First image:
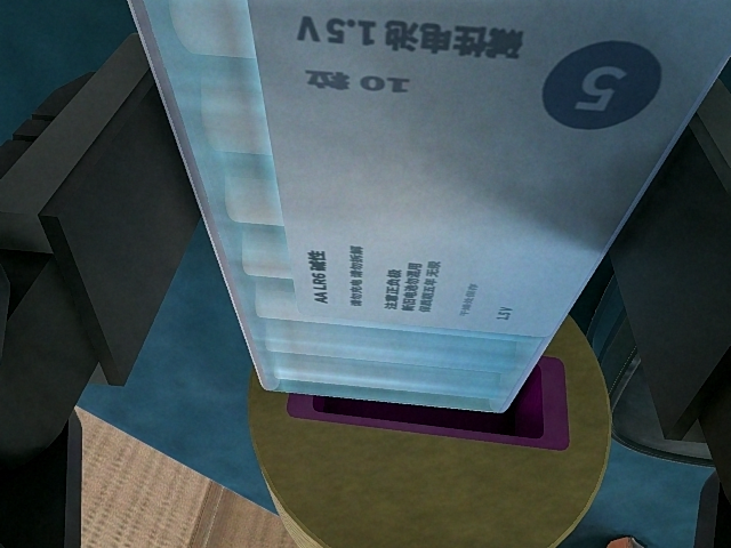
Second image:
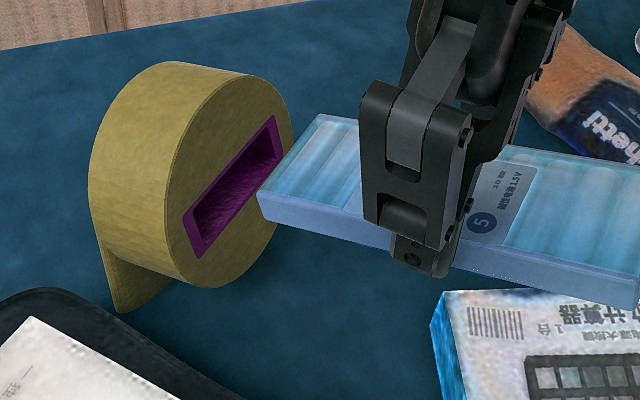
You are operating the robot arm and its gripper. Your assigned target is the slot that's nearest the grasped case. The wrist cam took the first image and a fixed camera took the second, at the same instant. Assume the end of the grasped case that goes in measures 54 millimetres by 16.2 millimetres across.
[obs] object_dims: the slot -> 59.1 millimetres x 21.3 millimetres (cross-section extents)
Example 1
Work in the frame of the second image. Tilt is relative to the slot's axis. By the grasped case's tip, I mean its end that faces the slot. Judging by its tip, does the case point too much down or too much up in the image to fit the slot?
down
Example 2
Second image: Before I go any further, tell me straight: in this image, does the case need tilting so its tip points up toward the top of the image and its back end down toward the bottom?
Yes
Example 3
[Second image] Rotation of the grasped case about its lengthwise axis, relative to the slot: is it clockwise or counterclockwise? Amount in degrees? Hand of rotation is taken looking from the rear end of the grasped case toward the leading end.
counterclockwise, 1 deg
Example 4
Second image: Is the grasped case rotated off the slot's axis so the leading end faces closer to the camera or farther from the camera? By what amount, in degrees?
farther, 3 deg
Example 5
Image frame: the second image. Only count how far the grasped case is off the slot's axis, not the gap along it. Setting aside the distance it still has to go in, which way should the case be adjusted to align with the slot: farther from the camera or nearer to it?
Nearer
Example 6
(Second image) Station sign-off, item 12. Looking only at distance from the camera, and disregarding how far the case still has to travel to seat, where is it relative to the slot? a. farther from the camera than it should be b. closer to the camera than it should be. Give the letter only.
a
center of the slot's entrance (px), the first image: [429, 386]
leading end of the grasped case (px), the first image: [385, 371]
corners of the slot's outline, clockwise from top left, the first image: [323, 337], [540, 363], [544, 439], [310, 411]
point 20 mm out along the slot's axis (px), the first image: [438, 351]
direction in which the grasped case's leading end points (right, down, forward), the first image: [-0.01, 0.51, 0.86]
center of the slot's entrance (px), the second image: [237, 184]
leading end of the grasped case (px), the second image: [291, 164]
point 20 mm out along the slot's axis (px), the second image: [275, 194]
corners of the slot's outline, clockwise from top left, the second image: [267, 124], [276, 160], [204, 247], [191, 211]
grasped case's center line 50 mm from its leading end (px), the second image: [397, 185]
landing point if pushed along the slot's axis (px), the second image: [247, 153]
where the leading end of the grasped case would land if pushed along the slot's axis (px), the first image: [381, 408]
